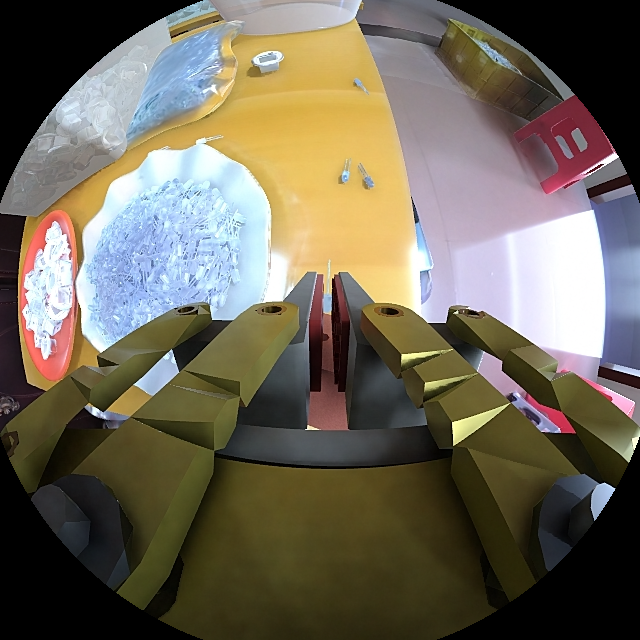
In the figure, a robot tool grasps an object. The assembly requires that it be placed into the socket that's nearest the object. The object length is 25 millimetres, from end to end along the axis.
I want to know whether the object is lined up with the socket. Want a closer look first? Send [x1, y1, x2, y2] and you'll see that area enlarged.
[280, 260, 400, 380]
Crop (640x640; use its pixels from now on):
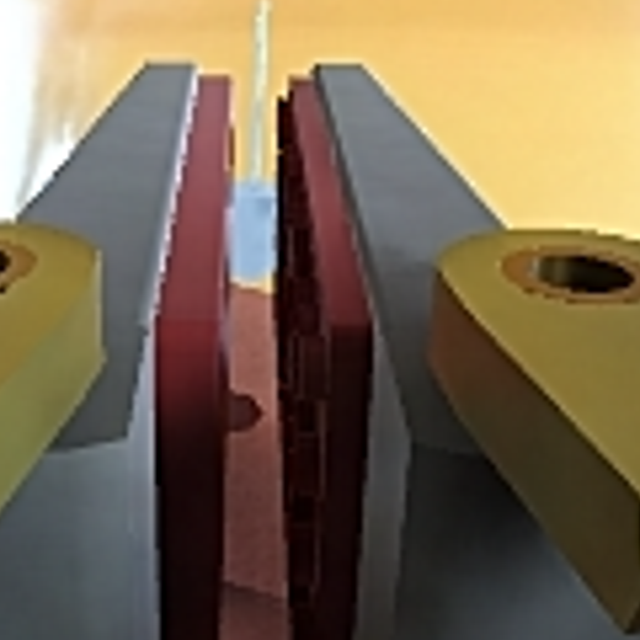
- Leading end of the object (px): [249, 279]
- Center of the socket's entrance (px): [219, 410]
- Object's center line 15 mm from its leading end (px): [257, 114]
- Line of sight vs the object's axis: 69°
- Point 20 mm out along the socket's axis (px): [232, 203]
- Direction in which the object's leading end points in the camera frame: [-0.03, 0.92, 0.39]
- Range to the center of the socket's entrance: 11.3 cm
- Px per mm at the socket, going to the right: 11.1
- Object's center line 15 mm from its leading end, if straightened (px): [261, 118]
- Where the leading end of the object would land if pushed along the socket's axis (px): [241, 388]
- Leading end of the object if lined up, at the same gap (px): [226, 298]
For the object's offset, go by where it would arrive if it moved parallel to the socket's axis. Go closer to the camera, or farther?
Closer.
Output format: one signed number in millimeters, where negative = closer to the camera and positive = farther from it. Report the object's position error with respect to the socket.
4.1
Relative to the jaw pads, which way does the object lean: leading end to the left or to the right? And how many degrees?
2° left
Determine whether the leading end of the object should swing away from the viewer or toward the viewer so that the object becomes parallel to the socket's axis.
Away
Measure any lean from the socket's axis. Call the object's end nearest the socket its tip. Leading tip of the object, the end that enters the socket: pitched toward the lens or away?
Toward the lens
